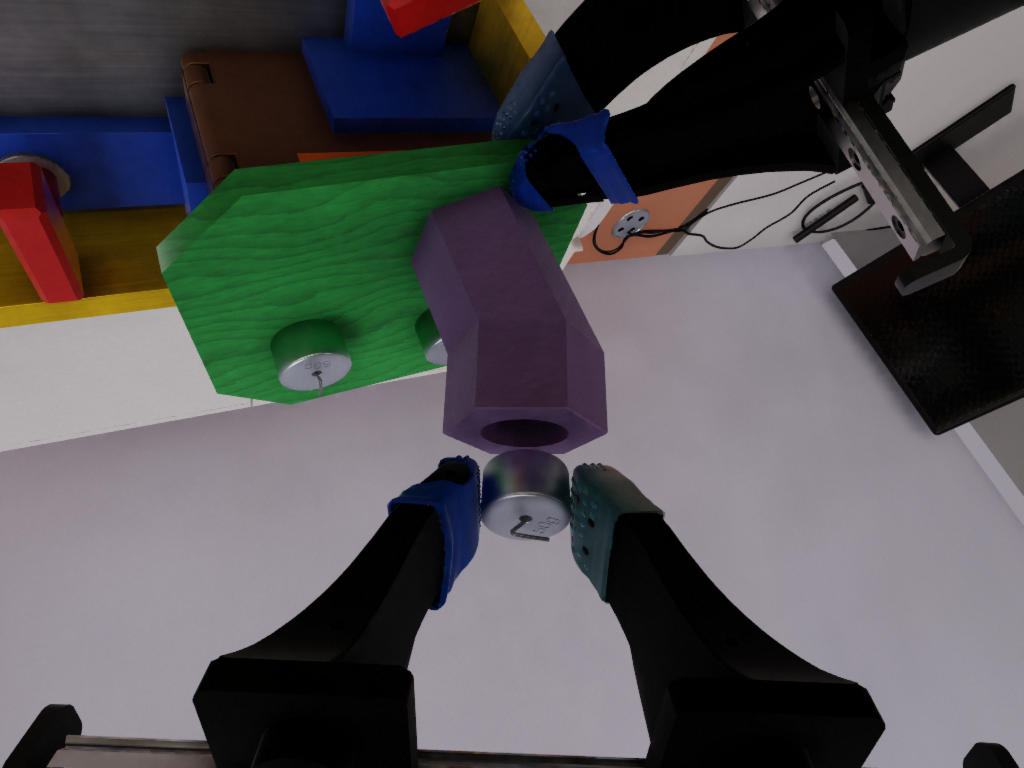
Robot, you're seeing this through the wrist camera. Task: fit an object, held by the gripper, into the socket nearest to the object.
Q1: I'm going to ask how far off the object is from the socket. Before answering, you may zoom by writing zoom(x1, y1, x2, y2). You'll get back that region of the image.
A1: zoom(420, 380, 610, 570)
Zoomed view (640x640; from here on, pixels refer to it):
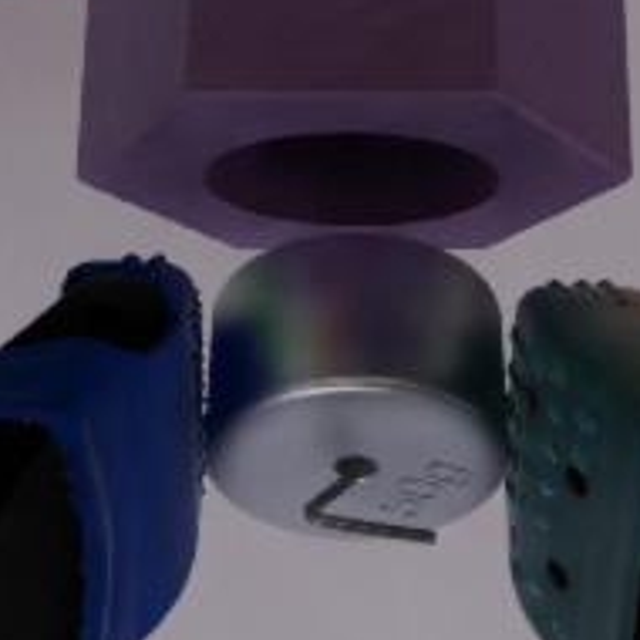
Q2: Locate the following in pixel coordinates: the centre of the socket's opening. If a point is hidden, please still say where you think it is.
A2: (351, 182)
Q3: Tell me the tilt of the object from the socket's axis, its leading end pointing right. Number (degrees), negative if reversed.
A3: 0
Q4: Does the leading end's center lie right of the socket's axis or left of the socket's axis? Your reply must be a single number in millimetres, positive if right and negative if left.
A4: +0.5
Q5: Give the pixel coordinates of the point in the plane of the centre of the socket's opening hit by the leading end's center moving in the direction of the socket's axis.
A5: (357, 199)
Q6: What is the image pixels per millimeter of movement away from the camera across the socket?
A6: 3.7
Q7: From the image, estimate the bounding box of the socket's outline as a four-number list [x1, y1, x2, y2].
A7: [203, 132, 501, 226]
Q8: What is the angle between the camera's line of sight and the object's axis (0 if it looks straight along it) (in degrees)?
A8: 55°
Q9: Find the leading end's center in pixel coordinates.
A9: (356, 315)
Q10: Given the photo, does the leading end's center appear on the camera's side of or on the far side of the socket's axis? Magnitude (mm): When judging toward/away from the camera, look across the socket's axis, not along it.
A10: far side, 4.6 mm
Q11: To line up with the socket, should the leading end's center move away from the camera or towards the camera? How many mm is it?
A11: towards, 4.6 mm
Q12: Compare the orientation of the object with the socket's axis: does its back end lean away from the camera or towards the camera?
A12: towards
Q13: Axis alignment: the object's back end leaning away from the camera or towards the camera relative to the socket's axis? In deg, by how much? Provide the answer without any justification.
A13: towards, 21°
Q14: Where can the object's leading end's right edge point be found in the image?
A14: (501, 317)
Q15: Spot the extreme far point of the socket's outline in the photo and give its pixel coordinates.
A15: (351, 226)
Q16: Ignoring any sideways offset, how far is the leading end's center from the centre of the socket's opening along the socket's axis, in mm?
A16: 10.4 mm
